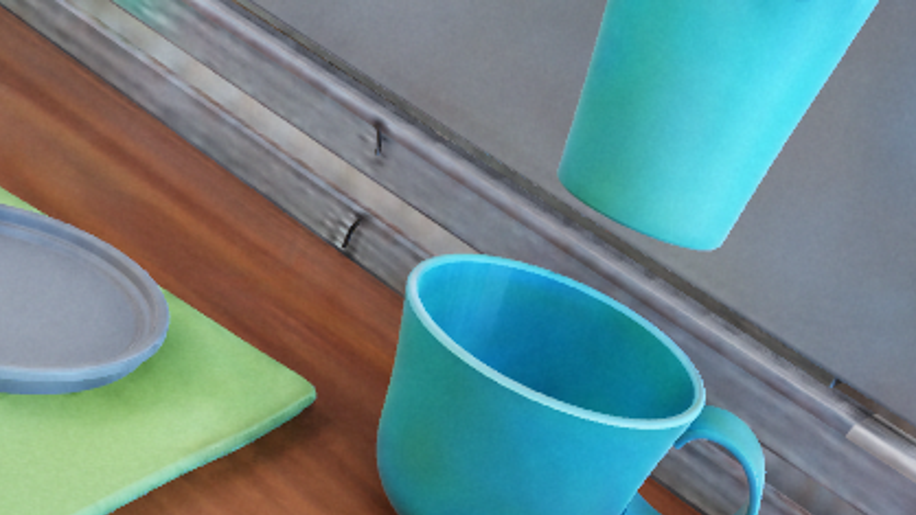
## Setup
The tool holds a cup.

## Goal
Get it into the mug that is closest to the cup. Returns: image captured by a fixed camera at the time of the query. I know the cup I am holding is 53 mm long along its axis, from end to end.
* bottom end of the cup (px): (637, 211)
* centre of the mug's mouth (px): (560, 331)
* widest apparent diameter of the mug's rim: 301 px
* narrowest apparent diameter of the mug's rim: 113 px
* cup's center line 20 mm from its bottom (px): (689, 97)
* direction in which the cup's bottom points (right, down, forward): [-0.36, 0.82, 0.44]
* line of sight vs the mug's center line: 68°
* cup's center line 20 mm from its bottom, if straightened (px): (689, 98)
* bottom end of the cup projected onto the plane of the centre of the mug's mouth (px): (572, 352)
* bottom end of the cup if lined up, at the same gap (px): (622, 193)

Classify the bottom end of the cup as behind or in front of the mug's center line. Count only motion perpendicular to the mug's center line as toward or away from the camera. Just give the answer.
in front

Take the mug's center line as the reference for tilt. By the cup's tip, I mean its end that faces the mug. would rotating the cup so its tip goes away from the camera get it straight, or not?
yes

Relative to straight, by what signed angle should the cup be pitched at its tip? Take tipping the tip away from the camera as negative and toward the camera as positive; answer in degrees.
-3°
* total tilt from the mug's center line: 3°
